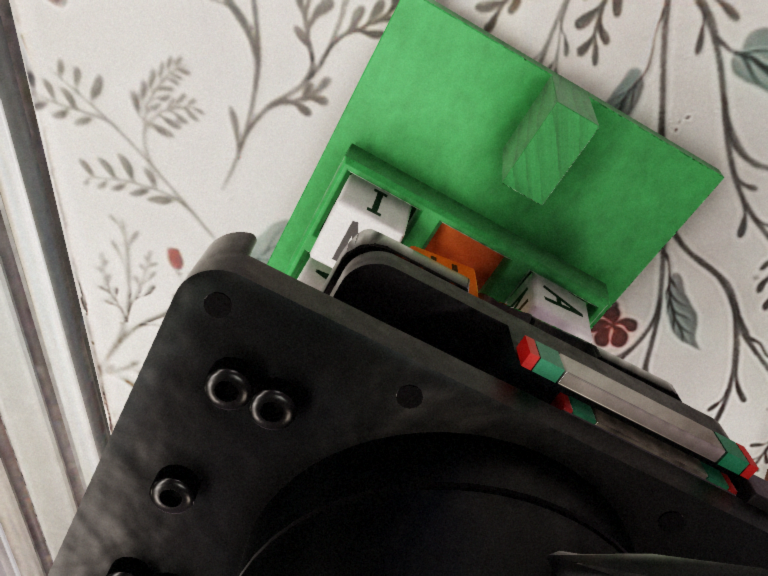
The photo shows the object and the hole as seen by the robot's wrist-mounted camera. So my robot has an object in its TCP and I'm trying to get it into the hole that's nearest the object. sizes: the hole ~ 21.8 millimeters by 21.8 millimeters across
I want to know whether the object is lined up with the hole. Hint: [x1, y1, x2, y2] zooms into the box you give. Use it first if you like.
[350, 130, 640, 420]
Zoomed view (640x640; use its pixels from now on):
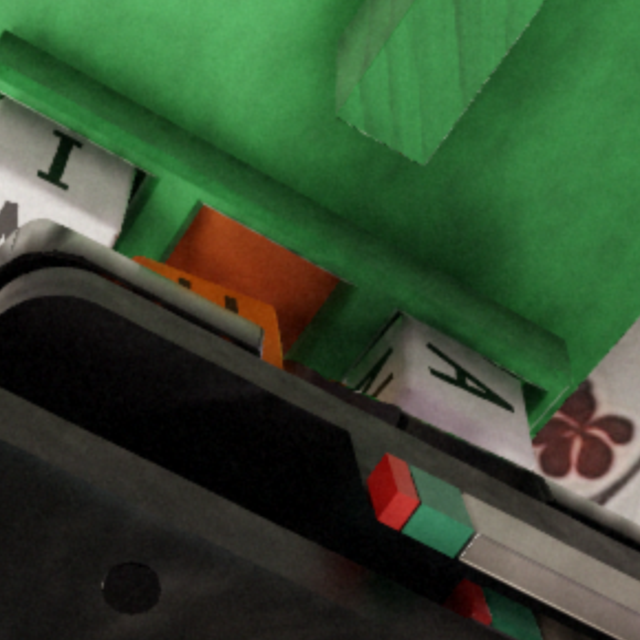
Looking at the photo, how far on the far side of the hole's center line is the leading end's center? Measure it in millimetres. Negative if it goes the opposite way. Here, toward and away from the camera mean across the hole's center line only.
1.3
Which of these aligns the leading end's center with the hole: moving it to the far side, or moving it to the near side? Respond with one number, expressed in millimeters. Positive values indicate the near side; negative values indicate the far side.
1.3
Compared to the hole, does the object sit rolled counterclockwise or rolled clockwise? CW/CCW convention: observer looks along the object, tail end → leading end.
counterclockwise
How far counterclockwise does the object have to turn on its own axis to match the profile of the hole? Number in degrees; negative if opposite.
-7
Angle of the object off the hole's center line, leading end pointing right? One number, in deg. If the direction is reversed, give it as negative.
-5
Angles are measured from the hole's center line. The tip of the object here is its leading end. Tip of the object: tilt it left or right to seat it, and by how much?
Right by 5°
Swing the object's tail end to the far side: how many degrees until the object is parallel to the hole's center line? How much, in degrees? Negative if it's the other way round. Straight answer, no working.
6
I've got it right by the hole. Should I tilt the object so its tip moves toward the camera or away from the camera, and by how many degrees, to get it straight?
Tip toward the camera, 6°
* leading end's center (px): [175, 343]
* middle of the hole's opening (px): [232, 312]
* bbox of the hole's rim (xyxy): [113, 201, 356, 414]
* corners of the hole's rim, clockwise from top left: [199, 201], [356, 287], [262, 414], [113, 335]
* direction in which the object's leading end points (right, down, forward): [0.05, -0.44, 0.90]
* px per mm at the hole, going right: 7.6
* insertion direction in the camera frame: [0.15, -0.51, 0.84]
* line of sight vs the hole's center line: 30°
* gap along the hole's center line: 7.9 mm
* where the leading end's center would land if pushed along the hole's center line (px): [181, 313]
